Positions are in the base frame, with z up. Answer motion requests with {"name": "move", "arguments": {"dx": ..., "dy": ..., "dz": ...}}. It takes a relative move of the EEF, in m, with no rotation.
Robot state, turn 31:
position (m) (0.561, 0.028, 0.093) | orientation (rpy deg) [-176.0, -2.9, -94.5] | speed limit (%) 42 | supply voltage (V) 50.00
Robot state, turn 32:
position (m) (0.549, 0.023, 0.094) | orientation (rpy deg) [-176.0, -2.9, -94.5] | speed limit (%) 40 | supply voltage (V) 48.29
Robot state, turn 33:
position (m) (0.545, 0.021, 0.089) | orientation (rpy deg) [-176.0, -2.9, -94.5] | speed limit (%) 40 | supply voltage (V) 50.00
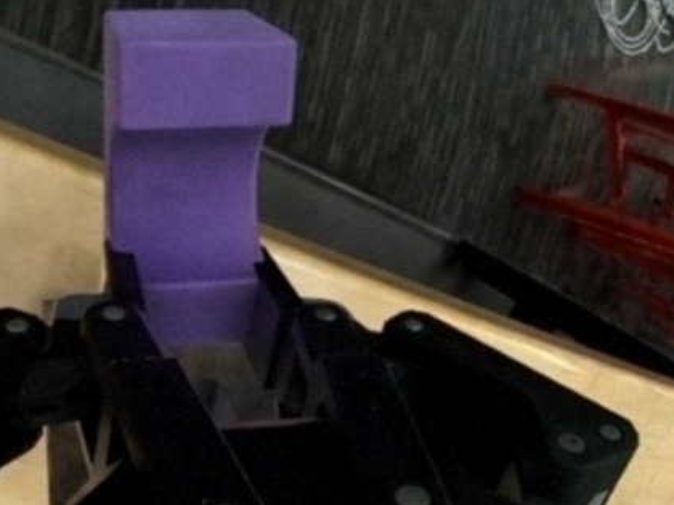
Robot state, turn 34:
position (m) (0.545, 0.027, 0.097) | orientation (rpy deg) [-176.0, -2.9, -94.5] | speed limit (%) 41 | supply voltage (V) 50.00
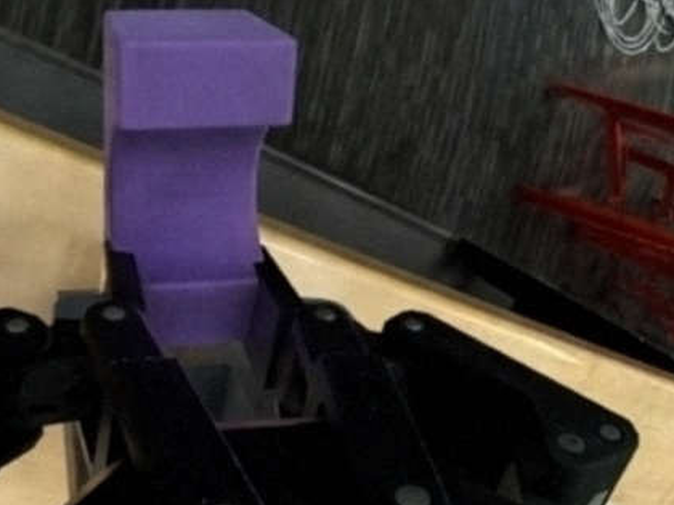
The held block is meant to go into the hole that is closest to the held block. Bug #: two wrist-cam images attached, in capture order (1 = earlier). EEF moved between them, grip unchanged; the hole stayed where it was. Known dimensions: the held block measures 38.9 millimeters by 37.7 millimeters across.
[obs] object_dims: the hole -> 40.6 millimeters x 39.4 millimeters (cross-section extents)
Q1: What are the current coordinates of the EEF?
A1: (0.545, 0.027, 0.097)
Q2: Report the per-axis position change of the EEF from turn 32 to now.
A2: (-0.004, 0.004, 0.003)
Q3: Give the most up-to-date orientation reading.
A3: [-176.0, -2.9, -94.5]
